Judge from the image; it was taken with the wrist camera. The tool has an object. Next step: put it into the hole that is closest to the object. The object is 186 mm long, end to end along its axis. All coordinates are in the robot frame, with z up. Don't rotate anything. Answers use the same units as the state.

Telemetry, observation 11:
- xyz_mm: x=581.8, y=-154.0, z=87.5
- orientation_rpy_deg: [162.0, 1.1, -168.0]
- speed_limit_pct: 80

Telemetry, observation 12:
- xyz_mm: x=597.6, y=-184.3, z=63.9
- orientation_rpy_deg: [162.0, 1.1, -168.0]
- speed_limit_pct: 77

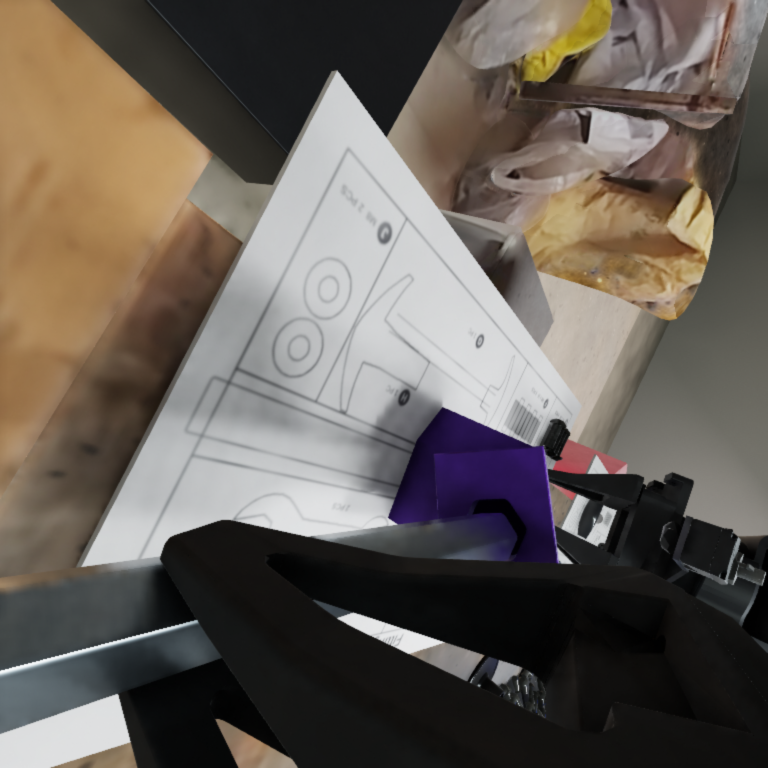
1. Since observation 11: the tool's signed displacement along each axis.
x=15.8, y=-30.3, z=-23.6
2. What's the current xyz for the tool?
x=597.6, y=-184.3, z=63.9
